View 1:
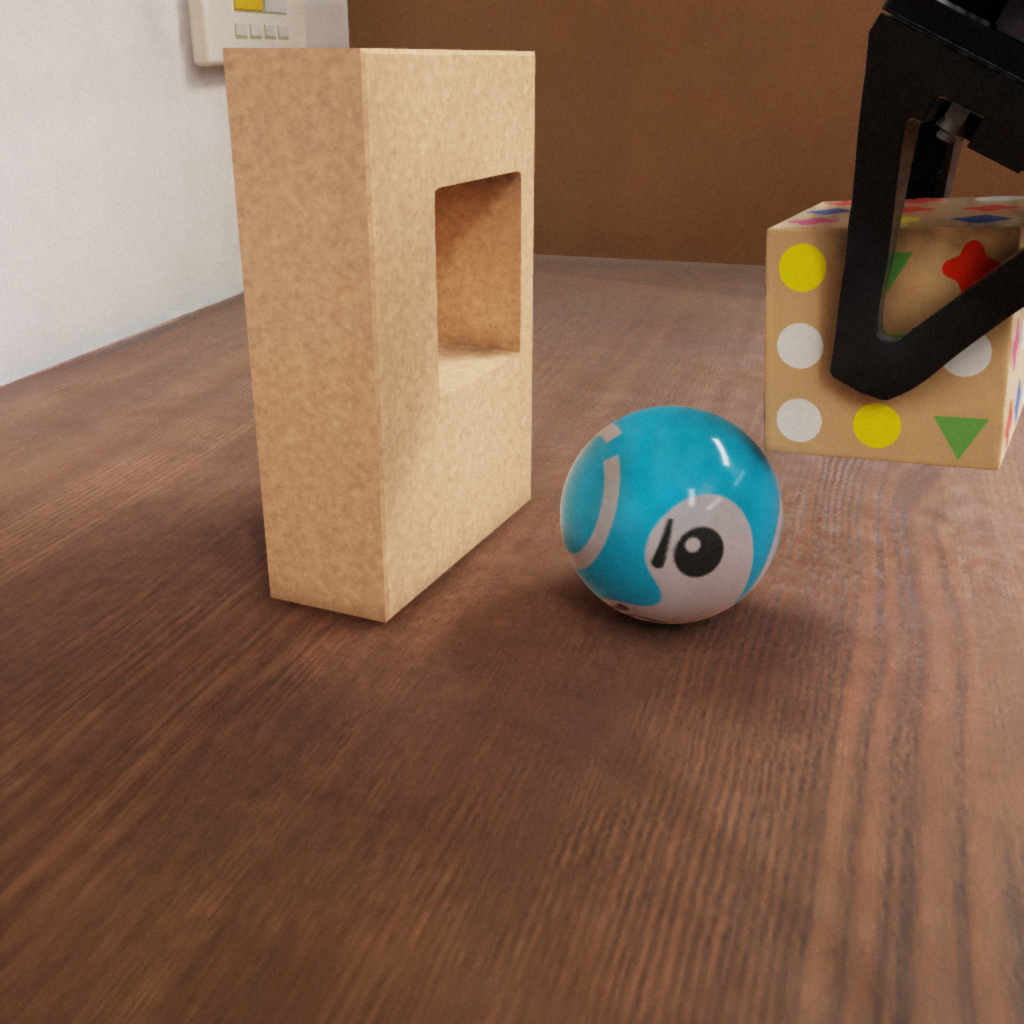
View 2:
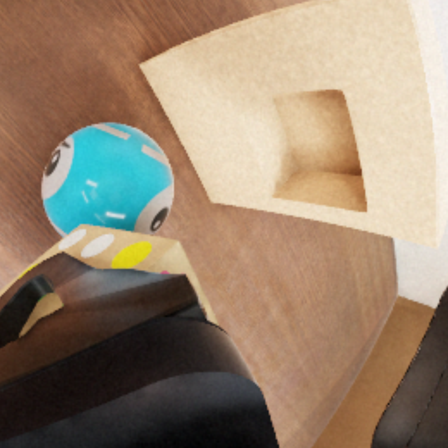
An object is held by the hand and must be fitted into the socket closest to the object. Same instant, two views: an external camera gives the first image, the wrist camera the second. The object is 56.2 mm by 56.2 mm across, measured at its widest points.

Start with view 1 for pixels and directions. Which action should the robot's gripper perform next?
Swing the object's tail end 4 degrees down in the image and 5 degrees away from the camera, pivoting on its leading end. Move the object 3.7 mm up in the image and 3.9 mm toward the camera. Then slide it straight in.
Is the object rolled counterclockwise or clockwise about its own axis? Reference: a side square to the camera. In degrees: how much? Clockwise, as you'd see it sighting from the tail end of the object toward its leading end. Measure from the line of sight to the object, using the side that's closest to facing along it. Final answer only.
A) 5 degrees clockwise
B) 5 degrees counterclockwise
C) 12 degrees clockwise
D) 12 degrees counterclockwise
D
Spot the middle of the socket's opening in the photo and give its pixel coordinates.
(481,280)
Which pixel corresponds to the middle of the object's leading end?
(791,321)
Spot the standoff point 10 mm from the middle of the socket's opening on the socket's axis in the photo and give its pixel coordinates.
(513,283)
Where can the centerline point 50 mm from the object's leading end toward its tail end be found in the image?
(996,325)
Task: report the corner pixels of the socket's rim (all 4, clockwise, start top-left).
(434,188), (521,170), (520,354), (438,399)
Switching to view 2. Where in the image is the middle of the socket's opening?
(301,152)
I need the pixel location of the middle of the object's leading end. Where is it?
(159,293)
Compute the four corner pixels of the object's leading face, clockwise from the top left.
(82,221), (182,237), (243,372), (146,323)
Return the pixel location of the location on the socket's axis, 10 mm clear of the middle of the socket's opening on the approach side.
(290,163)
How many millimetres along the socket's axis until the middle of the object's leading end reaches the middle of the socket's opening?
89.3 mm
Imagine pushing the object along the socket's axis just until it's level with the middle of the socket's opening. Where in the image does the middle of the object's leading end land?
(295,158)
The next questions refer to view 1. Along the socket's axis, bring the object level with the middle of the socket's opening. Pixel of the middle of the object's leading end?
(486,293)
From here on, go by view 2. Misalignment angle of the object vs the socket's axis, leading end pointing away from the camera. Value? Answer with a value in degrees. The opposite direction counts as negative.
6
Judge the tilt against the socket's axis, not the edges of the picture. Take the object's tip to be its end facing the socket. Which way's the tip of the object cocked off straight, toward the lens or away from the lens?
Away
